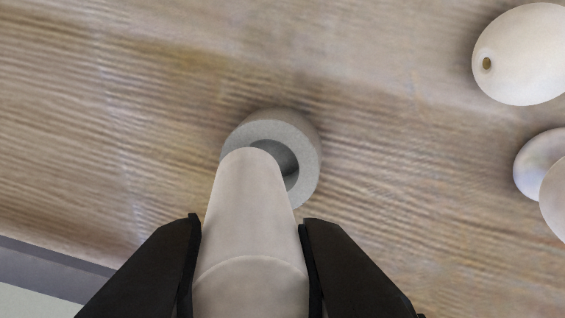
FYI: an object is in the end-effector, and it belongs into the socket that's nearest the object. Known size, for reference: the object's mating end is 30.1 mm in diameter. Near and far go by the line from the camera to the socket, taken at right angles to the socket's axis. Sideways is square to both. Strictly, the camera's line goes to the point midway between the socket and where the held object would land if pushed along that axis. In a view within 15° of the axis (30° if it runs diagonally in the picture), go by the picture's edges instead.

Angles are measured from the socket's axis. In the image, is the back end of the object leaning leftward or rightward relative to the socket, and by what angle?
Rightward, 10°
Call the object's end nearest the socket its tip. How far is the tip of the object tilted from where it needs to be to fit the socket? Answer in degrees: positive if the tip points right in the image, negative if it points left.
-10°
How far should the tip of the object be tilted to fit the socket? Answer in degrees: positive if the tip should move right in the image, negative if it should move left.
+10°
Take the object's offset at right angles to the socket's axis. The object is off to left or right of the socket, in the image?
Left
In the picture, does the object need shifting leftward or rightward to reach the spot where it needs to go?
It needs shifting rightward.
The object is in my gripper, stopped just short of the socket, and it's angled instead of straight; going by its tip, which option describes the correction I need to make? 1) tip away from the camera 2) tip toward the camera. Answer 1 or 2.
2
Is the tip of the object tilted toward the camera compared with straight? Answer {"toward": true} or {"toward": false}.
{"toward": false}
